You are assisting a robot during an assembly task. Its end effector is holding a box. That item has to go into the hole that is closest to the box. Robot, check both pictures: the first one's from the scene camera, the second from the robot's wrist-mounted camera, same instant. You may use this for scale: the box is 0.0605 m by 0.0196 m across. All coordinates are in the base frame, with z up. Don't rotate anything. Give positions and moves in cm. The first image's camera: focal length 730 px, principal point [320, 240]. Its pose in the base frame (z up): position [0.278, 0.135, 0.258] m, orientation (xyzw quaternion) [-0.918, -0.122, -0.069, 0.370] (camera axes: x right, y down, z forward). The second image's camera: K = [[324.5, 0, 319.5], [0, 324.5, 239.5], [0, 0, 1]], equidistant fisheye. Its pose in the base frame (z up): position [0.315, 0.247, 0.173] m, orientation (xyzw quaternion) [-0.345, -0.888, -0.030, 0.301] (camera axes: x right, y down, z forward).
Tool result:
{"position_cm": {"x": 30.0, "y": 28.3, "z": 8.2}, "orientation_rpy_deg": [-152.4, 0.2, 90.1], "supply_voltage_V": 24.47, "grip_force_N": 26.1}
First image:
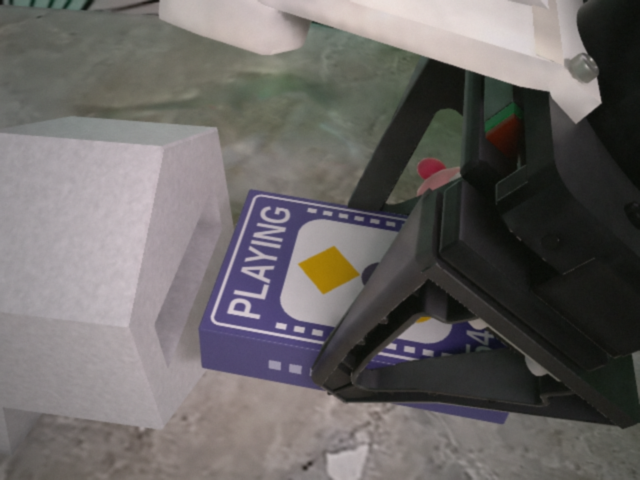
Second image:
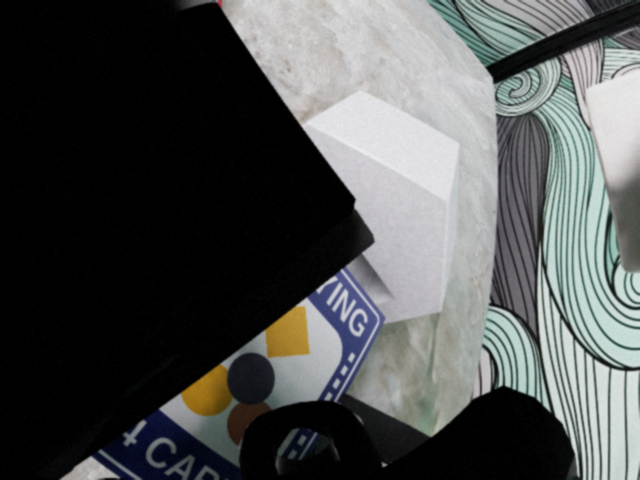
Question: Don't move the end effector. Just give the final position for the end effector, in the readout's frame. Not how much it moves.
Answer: {"x": 30.0, "y": 28.3, "z": 8.2}
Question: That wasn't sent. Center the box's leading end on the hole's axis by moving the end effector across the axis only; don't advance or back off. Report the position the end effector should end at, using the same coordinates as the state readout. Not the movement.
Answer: {"x": 30.1, "y": 28.5, "z": 7.9}
